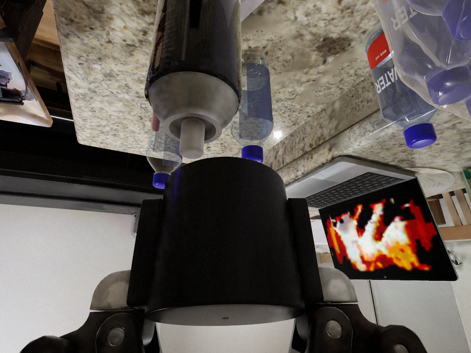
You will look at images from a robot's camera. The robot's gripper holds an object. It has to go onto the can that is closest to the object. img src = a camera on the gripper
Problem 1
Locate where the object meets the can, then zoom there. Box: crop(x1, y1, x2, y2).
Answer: crop(110, 130, 320, 340)
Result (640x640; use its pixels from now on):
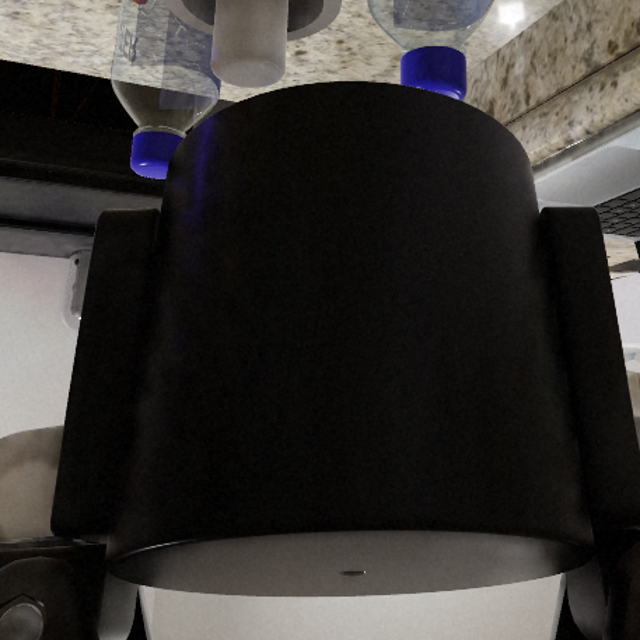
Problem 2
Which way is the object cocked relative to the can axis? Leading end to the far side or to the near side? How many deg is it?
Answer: Far side, 15°
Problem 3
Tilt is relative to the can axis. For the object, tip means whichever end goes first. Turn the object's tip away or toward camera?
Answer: toward
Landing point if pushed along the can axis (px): (352, 54)
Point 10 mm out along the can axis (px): (244, 132)
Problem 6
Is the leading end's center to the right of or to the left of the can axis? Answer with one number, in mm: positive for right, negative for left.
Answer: +16.3
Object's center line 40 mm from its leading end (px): (353, 497)
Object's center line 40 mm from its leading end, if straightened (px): (349, 503)
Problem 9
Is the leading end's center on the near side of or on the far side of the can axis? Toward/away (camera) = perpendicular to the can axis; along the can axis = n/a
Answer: Near side
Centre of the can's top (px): (248, 75)
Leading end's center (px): (351, 195)
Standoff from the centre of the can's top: 22.7 mm
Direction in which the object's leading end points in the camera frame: [-0.03, -0.81, 0.59]
